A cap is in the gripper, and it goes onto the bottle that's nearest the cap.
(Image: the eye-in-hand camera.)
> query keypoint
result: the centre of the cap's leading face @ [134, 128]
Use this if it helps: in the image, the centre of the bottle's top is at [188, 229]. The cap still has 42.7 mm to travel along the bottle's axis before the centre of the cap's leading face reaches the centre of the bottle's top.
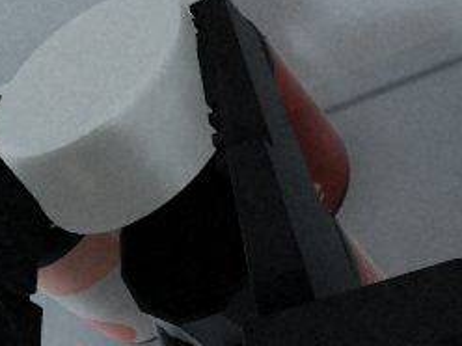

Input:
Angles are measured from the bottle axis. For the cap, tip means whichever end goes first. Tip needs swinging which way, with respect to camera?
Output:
Away from the camera.

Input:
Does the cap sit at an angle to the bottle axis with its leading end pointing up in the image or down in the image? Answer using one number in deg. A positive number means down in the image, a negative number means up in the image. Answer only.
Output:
7

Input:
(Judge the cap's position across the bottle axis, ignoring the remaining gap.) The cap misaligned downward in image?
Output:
No

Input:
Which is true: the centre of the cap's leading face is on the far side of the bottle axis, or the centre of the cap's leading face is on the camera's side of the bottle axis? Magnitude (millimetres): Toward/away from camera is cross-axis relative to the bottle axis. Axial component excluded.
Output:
camera's side, 8.9 mm
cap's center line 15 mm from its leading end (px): [94, 77]
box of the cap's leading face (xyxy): [41, 47, 236, 233]
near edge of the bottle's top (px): [245, 285]
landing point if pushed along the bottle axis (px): [231, 223]
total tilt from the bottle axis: 12°
